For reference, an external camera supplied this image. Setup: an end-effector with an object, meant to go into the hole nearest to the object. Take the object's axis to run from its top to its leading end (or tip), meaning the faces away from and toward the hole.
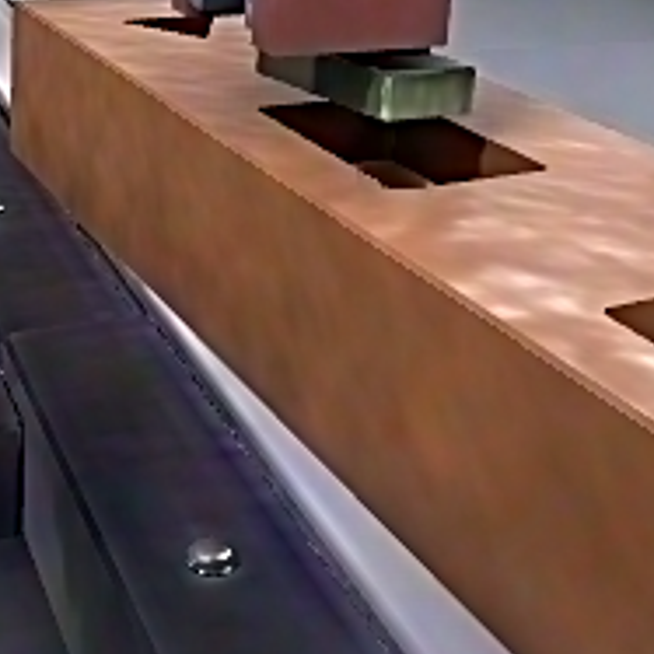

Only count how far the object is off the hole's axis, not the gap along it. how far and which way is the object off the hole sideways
3.9 mm left

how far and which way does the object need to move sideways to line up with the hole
3.9 mm right

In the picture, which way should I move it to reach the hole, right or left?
right

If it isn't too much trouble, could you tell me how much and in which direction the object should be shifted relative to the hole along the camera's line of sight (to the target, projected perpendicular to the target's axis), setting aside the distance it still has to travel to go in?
5.0 mm toward the camera

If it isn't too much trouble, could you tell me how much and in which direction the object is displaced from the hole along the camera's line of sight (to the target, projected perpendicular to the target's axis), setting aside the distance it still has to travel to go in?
5.0 mm away from the camera

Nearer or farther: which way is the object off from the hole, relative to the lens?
Farther

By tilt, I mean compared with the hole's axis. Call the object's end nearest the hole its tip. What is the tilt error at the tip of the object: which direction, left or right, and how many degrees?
Left, 2°

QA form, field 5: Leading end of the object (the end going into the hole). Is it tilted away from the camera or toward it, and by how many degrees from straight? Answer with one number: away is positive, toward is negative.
-3°
